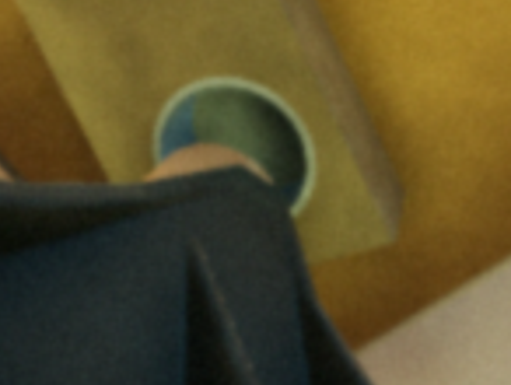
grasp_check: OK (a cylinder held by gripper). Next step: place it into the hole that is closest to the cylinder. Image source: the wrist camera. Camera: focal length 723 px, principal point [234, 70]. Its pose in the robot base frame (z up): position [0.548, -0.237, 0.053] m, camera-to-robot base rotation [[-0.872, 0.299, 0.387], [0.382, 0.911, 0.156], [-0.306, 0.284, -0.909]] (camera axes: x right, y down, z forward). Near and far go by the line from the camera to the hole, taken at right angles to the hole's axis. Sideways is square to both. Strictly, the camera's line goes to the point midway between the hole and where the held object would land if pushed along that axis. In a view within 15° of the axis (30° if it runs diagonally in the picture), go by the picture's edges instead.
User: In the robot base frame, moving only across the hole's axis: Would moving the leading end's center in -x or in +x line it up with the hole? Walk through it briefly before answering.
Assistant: Move right ≈ -3.5 mm, along [-0.55, 0.84, 0.00]
Move away from the camera ≈ -11.0 mm, along [0.84, 0.55, 0.00]
x: -3.5 × -0.55 + -11.0 × 0.84 = -7.3 mm
=> -x
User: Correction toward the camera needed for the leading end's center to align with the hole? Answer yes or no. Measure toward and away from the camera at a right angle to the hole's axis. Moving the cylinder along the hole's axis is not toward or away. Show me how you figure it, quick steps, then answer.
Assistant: Leading end at [214, 210], hole at [231, 158]
Gap along the axis ≈ 1.4 mm
Pushed straight in, it lands at [217, 207]
Its miss has a component of 47.2 px away from the camera
Scale that way ≈ 4.3 px/mm
Offset = 47.2 / 4.3 = 11.0 mm
=> Yes
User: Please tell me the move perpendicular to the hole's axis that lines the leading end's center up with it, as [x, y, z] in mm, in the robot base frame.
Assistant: [-7.2, -9.0, 0.0]
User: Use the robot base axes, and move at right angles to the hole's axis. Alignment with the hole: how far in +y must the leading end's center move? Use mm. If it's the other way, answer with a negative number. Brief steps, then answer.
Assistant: Move right ≈ -3.5 mm, along [-0.55, 0.84, 0.00]
Move away from the camera ≈ -11.0 mm, along [0.84, 0.55, 0.00]
y: -3.5 × 0.84 + -11.0 × 0.55 = -9.0 mm
=> -9.0
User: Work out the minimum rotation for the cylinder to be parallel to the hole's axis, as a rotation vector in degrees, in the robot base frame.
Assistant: [-1, 0, 0]
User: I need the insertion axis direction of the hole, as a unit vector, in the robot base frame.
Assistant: [0.00, 0.00, -1.00]
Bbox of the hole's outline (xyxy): [160, 85, 306, 228]
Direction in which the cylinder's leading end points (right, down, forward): [0.31, -0.27, 0.91]
